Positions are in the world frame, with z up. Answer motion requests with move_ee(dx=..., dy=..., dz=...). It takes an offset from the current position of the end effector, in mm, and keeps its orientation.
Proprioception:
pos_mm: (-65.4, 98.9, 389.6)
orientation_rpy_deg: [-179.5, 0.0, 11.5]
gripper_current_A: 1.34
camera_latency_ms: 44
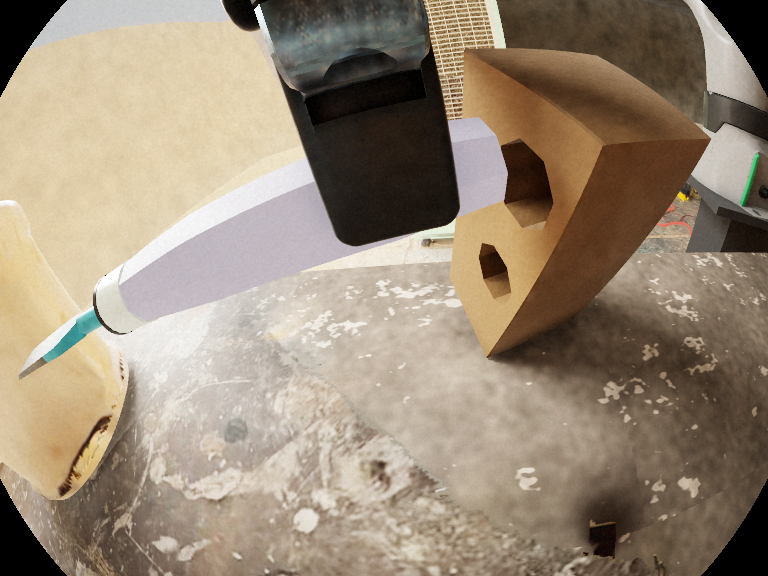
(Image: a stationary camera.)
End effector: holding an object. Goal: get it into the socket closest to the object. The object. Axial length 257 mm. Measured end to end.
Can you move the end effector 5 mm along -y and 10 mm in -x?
move_ee(dx=-10.0, dy=-5.0, dz=0.0)
